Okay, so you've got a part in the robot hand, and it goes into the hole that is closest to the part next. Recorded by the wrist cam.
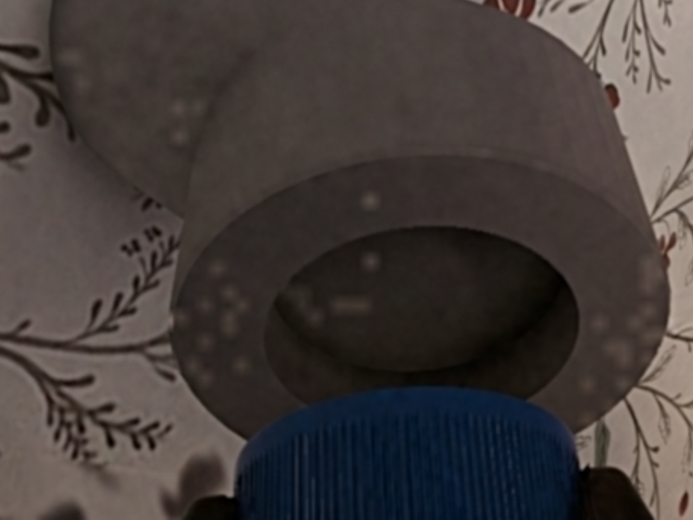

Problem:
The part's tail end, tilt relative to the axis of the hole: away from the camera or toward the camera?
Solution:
away

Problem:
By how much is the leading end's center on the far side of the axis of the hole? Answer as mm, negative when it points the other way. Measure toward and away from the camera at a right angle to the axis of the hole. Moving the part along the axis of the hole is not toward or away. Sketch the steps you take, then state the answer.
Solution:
Leading end at (406, 465), hole at (422, 337)
Gap along the axis ≈ 14.8 mm
Pushed straight in, it lands at (398, 325)
Its miss has a component of 13.2 px toward the camera
Scale that way ≈ 6.44 px/mm
Offset = 13.2 / 6.44 = 2.0 mm
=> -2.0
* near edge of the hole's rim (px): (415, 226)
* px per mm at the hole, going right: 9.9
